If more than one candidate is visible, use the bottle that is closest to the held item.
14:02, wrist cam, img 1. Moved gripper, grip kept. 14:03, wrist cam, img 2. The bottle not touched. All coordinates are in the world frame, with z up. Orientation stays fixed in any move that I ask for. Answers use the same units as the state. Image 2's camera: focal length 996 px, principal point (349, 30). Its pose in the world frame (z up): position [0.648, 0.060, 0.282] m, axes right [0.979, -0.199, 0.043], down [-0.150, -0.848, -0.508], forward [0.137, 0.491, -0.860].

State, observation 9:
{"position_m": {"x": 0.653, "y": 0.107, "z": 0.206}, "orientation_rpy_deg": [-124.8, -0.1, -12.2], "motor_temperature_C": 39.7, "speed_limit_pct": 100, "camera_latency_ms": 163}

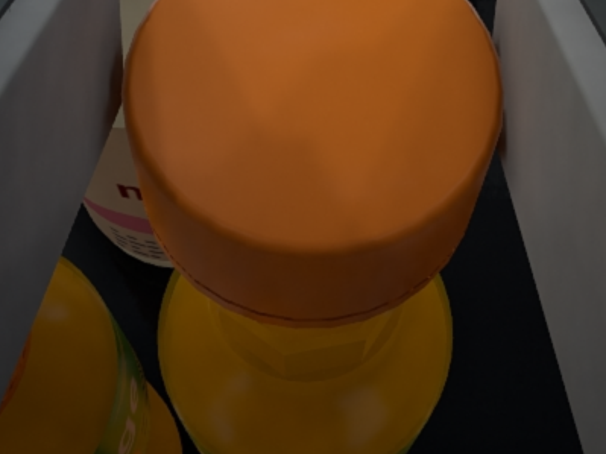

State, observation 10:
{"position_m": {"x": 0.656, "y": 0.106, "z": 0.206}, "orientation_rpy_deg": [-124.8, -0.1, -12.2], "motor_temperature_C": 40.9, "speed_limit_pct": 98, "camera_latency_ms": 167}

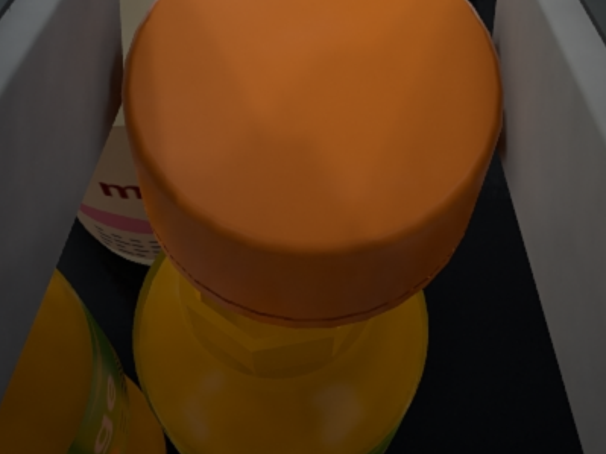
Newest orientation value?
[-124.8, -0.1, -12.2]
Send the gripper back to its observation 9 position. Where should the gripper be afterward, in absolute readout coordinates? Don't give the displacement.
{"x": 0.653, "y": 0.107, "z": 0.206}
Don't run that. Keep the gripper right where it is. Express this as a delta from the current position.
{"x": 0.000, "y": 0.000, "z": 0.000}
